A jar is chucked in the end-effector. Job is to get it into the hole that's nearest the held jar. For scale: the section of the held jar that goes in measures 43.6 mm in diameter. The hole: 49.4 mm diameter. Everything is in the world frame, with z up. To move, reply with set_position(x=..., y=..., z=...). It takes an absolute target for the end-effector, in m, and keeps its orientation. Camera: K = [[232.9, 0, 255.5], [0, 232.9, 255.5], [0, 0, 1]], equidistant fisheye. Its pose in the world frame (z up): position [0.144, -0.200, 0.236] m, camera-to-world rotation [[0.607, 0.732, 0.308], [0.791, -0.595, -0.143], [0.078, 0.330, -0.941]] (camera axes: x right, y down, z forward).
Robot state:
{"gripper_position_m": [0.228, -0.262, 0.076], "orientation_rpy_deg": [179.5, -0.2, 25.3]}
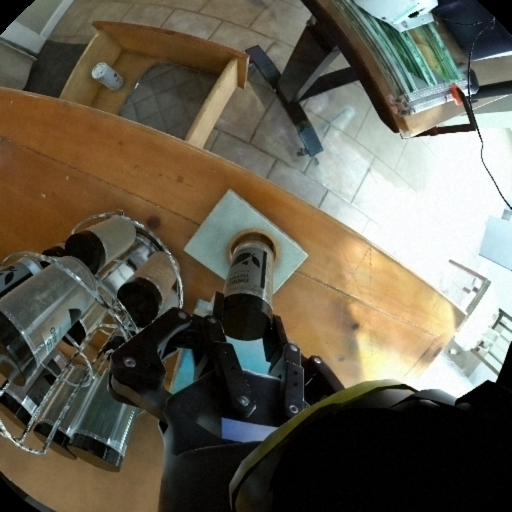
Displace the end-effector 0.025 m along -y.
set_position(x=0.228, y=-0.287, z=0.076)
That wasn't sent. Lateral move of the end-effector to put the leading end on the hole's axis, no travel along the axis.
set_position(x=0.228, y=-0.261, z=0.076)
